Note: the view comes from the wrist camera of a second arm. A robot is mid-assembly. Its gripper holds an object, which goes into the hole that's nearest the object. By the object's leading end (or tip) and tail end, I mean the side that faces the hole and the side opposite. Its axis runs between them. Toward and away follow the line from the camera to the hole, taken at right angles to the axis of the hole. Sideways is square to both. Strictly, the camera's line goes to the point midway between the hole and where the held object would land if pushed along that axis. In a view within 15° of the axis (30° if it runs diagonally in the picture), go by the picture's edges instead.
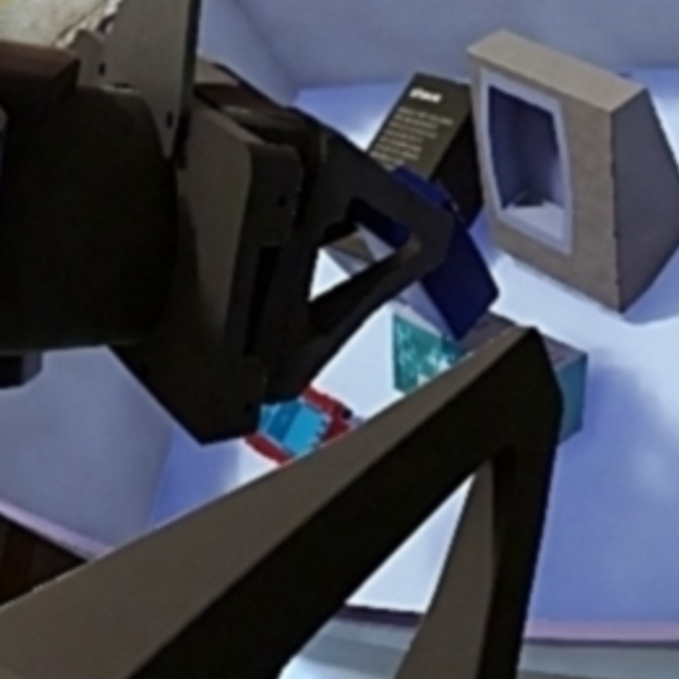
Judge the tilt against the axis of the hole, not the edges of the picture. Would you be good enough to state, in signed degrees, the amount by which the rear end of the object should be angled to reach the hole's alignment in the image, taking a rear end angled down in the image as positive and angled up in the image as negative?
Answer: -8°
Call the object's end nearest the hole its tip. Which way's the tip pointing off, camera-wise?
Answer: Toward the camera.
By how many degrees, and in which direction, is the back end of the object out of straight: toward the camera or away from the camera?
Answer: 14°, away from the camera
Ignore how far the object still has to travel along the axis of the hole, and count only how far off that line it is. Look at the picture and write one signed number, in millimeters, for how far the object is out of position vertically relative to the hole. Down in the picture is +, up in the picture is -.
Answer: +3.0 mm
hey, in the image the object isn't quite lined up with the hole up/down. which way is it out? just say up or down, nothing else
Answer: down
